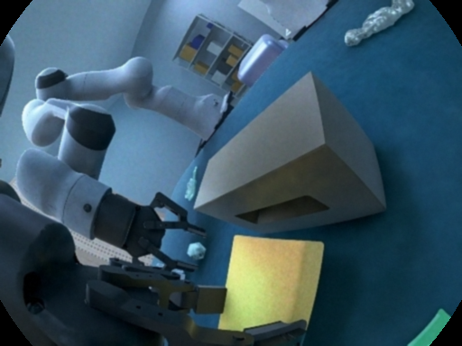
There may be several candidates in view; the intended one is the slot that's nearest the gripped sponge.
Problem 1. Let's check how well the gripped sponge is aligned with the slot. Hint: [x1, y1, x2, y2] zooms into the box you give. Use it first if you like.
[220, 136, 430, 346]
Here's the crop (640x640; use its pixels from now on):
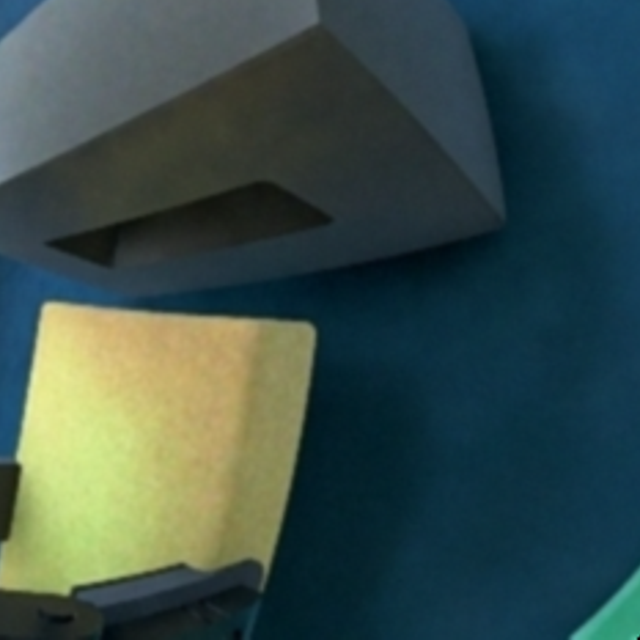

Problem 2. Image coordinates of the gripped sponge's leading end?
(159, 313)

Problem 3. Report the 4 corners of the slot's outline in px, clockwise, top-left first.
(39, 243), (266, 178), (339, 221), (111, 269)

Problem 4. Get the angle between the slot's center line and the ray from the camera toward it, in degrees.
71°

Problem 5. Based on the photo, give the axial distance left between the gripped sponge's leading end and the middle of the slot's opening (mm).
17.4 mm

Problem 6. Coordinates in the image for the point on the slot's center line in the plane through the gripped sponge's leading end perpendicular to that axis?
(158, 313)

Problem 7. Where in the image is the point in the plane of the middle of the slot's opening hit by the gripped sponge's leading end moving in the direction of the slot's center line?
(170, 237)

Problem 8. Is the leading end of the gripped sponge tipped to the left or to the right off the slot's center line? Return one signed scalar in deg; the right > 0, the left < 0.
-2

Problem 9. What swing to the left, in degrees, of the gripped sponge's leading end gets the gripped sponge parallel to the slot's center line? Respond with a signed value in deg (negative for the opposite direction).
-2

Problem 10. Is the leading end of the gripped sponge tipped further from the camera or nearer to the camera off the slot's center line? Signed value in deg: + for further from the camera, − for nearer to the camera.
-10

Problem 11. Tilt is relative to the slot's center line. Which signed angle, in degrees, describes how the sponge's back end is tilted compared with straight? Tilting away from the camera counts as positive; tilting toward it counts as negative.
+10°

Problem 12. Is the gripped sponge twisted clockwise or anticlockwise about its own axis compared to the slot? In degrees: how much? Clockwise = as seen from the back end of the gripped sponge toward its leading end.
0°

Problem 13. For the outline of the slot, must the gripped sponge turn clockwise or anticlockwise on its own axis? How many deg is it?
0°
